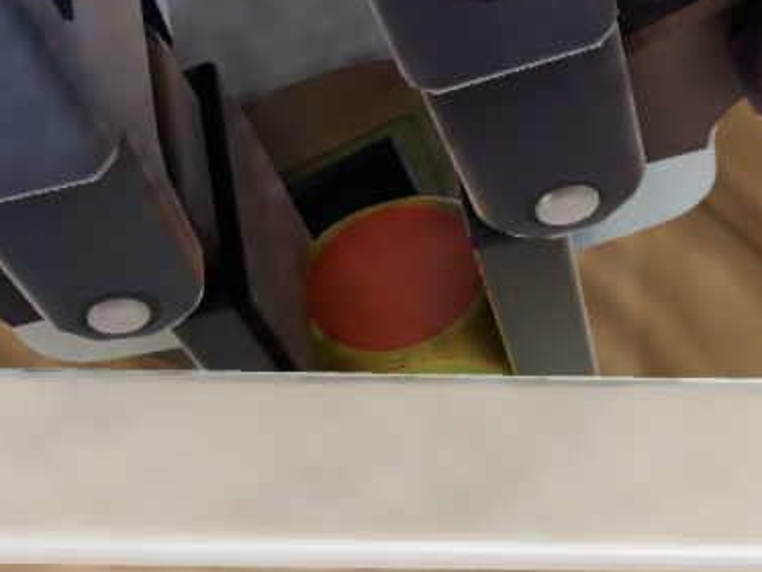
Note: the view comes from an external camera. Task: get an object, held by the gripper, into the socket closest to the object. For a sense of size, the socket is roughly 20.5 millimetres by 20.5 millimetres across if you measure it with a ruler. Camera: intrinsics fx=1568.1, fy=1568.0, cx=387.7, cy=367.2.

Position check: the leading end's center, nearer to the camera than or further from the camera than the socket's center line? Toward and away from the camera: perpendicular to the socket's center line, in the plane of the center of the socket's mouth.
Nearer
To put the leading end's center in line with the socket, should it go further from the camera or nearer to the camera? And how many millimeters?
1.8 mm further
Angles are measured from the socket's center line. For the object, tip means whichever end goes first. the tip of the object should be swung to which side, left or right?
left
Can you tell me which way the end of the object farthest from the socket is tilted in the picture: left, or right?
Left
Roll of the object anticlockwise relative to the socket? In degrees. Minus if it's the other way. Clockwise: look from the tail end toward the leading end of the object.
-1
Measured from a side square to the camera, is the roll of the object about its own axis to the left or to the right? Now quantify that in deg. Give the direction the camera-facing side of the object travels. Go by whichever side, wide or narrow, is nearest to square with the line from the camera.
8° left
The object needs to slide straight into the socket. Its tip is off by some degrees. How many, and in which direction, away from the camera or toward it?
12 degrees, away from the camera.
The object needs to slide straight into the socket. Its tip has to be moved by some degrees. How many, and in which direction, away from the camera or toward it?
12 degrees, toward the camera.
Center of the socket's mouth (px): (326, 228)
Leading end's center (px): (406, 261)
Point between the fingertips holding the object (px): (423, 340)
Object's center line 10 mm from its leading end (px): (419, 341)
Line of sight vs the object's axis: 49°
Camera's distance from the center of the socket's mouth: 16.0 cm
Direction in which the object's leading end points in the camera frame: [-0.12, -0.79, 0.60]
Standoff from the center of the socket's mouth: 8.5 mm
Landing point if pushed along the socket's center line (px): (374, 195)
